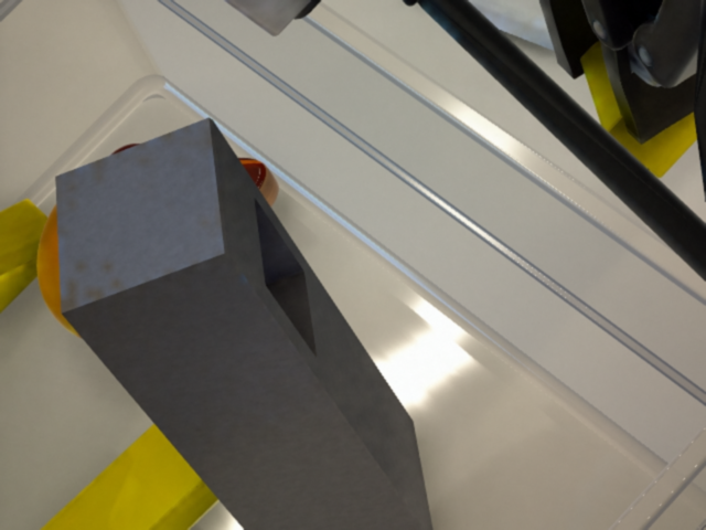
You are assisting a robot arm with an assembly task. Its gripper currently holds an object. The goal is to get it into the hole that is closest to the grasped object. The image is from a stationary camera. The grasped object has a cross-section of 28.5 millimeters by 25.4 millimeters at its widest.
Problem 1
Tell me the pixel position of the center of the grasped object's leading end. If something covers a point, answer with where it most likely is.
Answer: [617, 116]
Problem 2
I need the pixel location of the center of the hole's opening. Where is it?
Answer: [285, 277]
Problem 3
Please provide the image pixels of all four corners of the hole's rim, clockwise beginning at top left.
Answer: [253, 195], [304, 271], [317, 359], [265, 285]
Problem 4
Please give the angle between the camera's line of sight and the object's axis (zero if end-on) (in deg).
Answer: 74.2 deg
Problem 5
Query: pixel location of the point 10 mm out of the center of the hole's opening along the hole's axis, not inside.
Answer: [322, 264]
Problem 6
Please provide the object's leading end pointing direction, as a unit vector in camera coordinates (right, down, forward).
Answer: [-0.80, 0.44, 0.41]
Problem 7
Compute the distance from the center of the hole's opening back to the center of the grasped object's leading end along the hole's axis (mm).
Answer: 91.3 mm
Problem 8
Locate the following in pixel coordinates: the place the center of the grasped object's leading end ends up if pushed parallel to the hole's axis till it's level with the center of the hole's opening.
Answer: [276, 242]
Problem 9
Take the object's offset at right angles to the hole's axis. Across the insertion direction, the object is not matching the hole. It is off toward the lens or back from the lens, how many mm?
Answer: Back from the lens, 3.8 mm.
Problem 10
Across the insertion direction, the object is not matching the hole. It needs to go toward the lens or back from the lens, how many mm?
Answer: Toward the lens, 3.8 mm.
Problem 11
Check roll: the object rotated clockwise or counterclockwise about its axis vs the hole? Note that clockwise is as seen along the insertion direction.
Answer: Counterclockwise
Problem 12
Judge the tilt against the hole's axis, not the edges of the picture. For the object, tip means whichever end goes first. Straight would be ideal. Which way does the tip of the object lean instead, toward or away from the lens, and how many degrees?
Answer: Away from the lens, 12.8°
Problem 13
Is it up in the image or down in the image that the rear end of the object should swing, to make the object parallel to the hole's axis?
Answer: Down
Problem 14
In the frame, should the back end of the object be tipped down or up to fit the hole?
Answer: down
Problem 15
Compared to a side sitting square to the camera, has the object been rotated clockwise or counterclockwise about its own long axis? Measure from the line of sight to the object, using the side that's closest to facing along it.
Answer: Clockwise
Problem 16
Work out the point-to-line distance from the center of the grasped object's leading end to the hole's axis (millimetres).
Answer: 10.0 mm
